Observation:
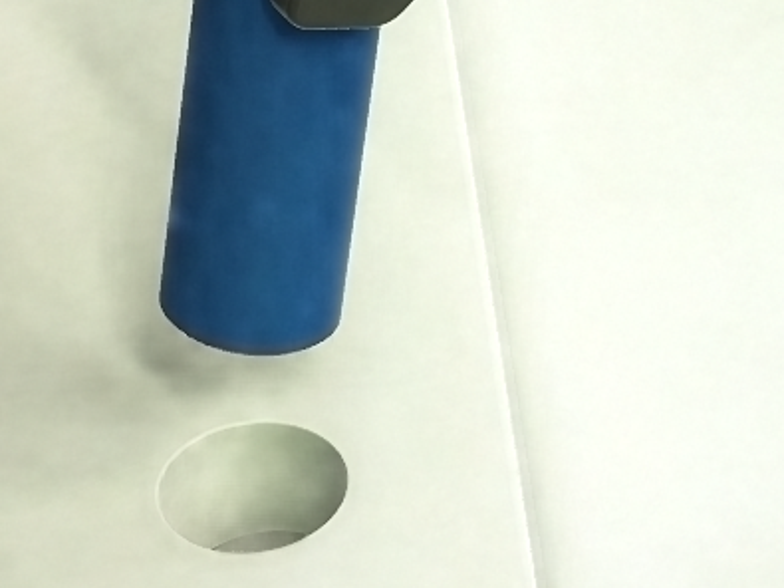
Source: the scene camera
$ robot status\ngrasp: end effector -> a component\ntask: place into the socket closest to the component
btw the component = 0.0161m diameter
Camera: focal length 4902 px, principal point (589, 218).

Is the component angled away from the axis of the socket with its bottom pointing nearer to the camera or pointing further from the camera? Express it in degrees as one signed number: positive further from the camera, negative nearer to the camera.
-9
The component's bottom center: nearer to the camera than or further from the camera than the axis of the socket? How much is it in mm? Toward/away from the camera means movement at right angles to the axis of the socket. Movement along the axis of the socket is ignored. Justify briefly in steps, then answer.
Bottom at (249, 310), socket at (252, 485)
Gap along the axis ≈ 13.7 mm
Pushed straight in, it lands at (265, 424)
Its miss has a component of 58.3 px further from the camera
Scale that way ≈ 7.54 px/mm
Offset = 58.3 / 7.54 = 7.7 mm
Answer: further, 7.7 mm
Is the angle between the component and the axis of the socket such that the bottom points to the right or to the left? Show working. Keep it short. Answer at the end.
Bottom at (249, 310)
20 mm back along its center line: (274, 113)
If it were straight, that would be at (225, 135)
The difference has a component of 52.4 px to the right
At about 11.65 px/mm, that's 52.4 / 11.65 = 4.5 mm
Its top leans asin(4.5 / 20) = 13° that way, so its bottom points to the left
Answer: left
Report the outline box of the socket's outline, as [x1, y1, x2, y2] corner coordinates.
[159, 422, 346, 550]
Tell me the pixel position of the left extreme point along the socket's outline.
(158, 499)
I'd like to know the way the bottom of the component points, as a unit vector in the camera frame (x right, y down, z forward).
[-0.14, 0.86, 0.49]
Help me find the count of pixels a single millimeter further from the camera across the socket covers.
7.6
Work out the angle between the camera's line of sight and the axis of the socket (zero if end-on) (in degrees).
47 degrees
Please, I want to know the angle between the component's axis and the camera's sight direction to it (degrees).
59 degrees
